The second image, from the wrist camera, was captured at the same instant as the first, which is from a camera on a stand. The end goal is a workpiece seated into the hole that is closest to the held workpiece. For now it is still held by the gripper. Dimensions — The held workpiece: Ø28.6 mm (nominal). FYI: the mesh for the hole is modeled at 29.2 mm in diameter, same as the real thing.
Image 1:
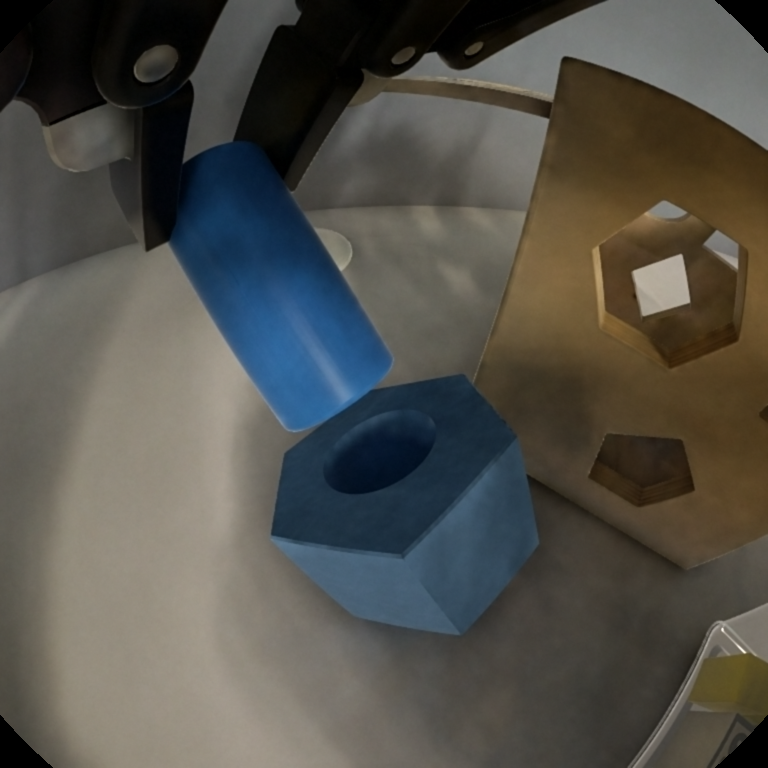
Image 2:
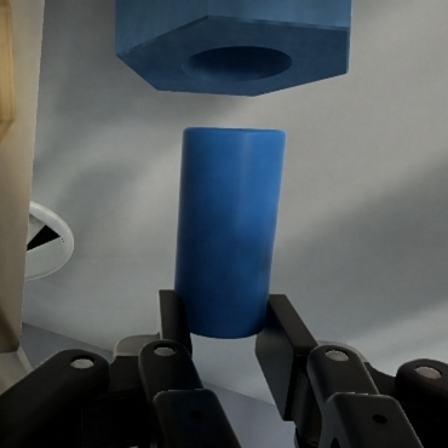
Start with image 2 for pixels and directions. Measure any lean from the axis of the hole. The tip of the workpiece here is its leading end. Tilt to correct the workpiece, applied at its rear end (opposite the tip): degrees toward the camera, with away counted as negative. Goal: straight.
12°

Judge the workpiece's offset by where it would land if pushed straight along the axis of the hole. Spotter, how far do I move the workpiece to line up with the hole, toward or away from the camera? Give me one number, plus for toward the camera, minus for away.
+2.3 mm

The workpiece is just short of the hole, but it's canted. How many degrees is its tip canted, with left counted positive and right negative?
-3°

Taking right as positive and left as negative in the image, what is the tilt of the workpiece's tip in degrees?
3°

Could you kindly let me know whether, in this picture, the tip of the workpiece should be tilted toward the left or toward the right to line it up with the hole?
The tip should be tilted toward the left.
